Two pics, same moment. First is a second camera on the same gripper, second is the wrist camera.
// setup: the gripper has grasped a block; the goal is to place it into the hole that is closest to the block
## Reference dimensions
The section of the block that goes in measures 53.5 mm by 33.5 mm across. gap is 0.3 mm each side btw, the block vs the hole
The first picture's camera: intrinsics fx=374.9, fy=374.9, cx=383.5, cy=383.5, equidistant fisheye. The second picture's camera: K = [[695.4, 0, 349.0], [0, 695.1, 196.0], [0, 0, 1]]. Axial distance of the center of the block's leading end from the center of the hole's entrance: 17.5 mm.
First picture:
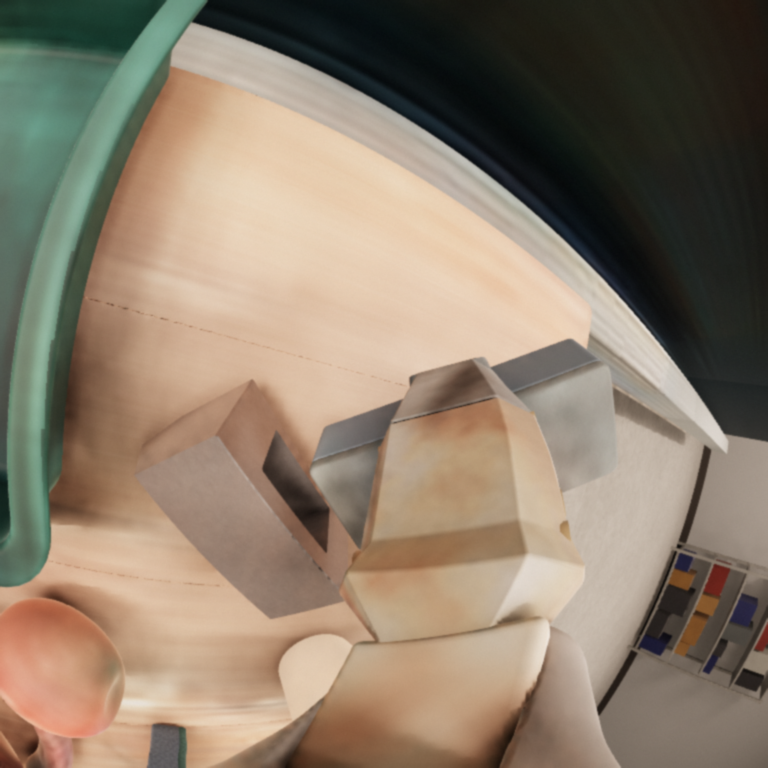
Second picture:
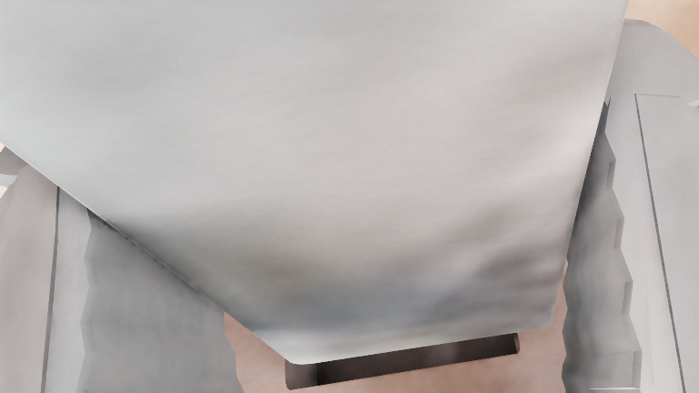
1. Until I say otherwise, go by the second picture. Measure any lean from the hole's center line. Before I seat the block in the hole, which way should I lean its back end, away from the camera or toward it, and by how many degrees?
Away from the camera, by 7 degrees.
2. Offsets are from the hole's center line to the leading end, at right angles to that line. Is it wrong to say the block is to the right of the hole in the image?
No
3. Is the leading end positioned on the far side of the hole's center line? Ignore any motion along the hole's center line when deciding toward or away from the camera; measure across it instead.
No
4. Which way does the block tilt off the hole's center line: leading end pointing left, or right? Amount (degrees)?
0°
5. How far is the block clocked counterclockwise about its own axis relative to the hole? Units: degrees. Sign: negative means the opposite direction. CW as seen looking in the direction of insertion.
0
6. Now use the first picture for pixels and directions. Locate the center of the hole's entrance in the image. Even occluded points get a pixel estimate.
[300, 492]
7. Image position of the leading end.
[340, 491]
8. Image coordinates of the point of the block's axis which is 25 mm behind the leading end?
[390, 477]
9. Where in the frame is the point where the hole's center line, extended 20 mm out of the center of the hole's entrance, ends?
[338, 477]
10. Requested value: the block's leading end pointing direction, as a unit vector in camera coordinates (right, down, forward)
[-0.92, 0.33, 0.19]
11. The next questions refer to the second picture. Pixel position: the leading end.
[408, 272]
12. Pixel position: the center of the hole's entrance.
[391, 302]
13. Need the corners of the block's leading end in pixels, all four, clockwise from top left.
[287, 222], [512, 182], [547, 329], [298, 367]
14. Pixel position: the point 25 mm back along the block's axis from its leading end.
[392, 228]
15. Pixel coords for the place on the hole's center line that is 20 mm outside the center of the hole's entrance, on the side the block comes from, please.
[374, 266]
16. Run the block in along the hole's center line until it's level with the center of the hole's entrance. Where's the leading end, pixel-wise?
[420, 303]
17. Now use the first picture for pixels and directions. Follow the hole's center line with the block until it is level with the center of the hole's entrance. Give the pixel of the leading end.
[307, 504]
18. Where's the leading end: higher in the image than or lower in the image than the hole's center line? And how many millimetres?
6.5 mm lower
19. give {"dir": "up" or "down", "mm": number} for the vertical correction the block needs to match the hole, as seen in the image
{"dir": "up", "mm": 6.5}
